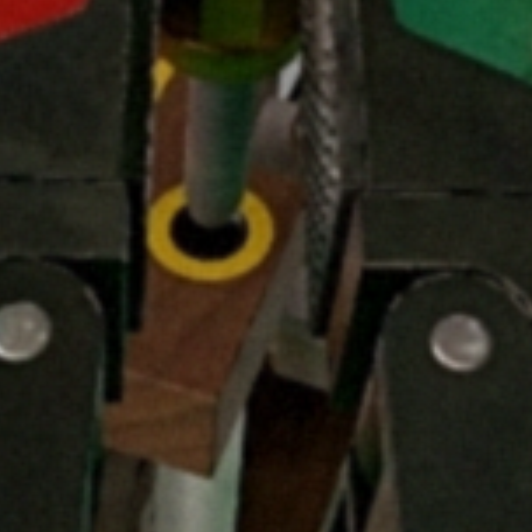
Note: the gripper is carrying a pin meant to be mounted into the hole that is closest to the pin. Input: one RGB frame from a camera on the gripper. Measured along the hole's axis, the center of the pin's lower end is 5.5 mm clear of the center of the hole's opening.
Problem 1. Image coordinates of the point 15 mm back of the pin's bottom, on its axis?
(221,104)
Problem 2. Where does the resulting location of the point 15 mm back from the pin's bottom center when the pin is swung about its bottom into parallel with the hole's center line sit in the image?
(218,109)
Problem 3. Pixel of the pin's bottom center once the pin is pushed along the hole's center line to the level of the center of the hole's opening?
(210,248)
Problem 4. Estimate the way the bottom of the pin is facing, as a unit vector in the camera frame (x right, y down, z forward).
[-0.13, 0.77, 0.62]
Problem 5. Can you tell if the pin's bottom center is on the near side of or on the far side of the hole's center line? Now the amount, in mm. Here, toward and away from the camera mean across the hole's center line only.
2.5 mm to the near side
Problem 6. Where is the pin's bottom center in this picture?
(212,213)
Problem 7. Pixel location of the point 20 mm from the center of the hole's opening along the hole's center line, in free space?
(217,93)
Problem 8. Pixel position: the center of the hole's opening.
(209,229)
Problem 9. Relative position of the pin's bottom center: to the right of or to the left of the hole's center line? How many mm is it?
0.2 mm right
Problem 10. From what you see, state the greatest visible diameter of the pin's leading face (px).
51
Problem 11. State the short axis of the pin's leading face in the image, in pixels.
37
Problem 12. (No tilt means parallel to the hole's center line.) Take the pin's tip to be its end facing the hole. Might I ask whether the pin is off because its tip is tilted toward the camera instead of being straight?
Yes
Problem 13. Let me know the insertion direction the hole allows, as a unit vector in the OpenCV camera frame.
[-0.12, 0.75, 0.66]
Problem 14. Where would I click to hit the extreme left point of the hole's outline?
(173,227)
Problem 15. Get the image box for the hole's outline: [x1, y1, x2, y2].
[174, 202, 245, 257]
